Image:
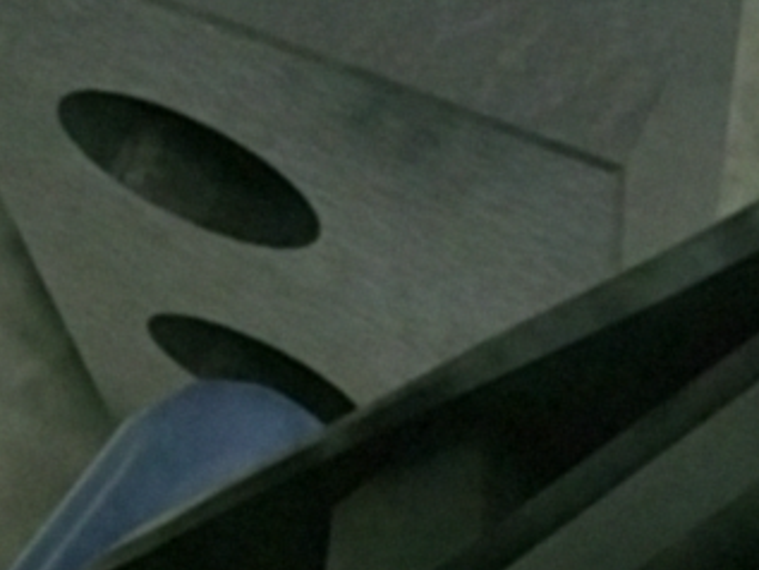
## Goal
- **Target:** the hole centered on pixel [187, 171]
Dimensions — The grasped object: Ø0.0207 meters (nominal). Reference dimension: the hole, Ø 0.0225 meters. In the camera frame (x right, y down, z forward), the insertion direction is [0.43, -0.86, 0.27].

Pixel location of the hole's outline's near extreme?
(205, 123)
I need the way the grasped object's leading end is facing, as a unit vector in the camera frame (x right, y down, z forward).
[0.58, -0.76, 0.30]
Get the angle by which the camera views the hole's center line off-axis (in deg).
71
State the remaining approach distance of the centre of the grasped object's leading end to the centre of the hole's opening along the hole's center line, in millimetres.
14.6 mm
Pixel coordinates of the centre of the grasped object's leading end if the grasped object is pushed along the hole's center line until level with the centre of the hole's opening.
(375, 262)
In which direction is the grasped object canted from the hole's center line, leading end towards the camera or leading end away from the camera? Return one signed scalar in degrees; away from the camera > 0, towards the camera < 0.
2
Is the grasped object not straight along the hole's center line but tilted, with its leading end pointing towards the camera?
No
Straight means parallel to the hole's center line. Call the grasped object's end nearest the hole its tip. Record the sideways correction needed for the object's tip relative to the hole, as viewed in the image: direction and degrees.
Left, 10°
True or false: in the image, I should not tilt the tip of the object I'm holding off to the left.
False
